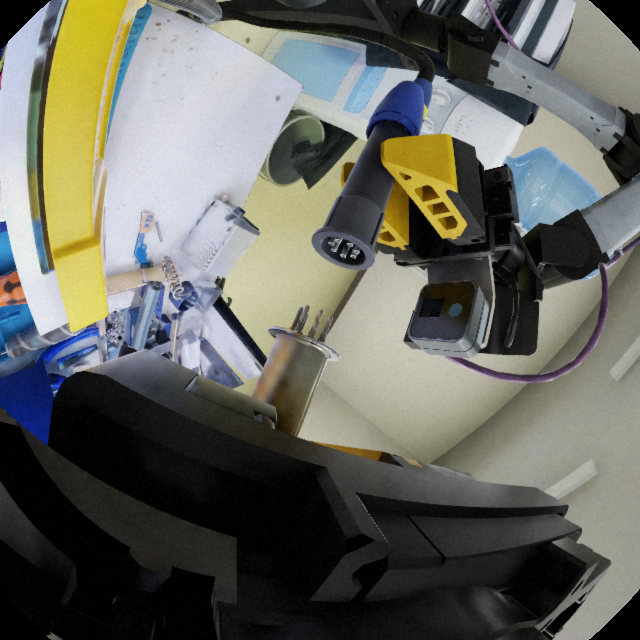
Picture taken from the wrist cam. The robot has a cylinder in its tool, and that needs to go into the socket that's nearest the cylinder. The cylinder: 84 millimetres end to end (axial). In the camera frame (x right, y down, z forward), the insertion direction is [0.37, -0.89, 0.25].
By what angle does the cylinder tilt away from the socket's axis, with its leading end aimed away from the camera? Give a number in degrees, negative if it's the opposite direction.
1.7

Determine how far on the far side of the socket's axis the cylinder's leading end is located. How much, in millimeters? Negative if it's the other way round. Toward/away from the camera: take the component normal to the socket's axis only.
-6.6

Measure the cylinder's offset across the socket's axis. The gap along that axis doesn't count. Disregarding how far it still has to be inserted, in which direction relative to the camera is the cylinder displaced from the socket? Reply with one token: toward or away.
toward

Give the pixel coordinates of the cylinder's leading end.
(316, 313)

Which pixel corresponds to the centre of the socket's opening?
(342, 252)

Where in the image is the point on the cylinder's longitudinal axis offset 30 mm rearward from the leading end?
(286, 386)

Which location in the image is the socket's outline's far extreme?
(338, 261)

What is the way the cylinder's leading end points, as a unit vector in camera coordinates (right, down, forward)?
[0.36, -0.89, 0.28]

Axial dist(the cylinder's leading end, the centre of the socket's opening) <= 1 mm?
No

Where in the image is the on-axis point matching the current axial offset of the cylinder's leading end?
(315, 317)

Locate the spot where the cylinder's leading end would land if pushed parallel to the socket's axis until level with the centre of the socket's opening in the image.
(345, 245)

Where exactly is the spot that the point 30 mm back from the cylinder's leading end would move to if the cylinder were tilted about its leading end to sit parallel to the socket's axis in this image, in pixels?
(286, 386)

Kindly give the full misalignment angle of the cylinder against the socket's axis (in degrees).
1.7 deg
